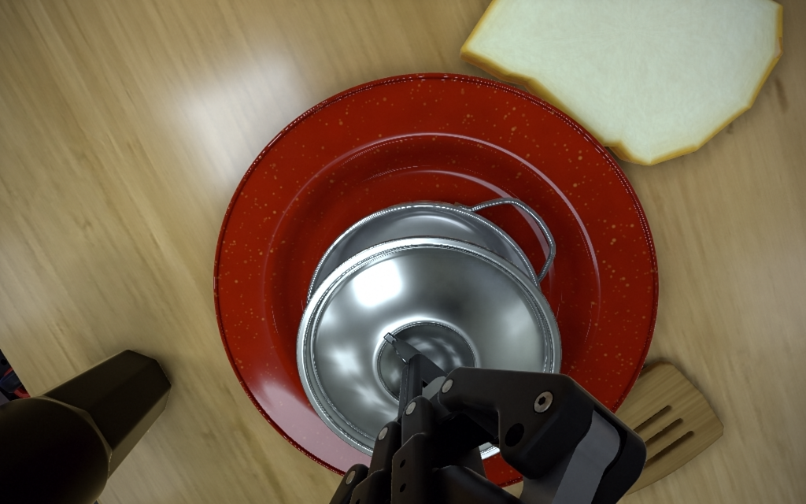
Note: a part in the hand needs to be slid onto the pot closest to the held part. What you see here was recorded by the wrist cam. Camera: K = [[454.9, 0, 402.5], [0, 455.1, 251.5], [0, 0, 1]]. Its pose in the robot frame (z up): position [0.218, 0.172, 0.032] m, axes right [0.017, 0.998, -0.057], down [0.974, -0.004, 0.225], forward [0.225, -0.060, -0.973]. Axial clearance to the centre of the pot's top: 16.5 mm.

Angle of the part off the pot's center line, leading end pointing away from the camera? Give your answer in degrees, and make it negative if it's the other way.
-5
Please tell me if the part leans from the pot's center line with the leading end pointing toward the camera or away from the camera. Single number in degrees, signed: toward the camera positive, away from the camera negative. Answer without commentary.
5
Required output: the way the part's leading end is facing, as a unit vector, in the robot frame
[-0.09, 0.00, -1.00]
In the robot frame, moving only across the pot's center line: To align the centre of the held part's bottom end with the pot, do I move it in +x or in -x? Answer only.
-x
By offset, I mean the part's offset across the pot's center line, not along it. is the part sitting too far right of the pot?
yes
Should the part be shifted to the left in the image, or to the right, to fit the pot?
It should be shifted to the left.
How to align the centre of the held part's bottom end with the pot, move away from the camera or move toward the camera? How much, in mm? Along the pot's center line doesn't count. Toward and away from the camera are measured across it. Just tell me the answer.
10.5 mm toward
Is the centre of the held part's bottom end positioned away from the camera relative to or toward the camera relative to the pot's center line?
Away
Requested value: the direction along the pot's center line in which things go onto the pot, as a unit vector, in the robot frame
[0.00, 0.00, -1.00]
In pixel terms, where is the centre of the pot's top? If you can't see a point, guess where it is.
(423, 322)
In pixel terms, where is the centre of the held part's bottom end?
(426, 356)
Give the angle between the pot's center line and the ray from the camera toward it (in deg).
22
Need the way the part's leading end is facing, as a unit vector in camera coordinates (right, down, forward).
[0.05, -0.31, 0.95]
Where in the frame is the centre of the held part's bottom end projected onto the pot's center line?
(422, 335)
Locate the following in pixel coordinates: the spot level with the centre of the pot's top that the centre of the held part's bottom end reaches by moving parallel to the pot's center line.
(426, 342)
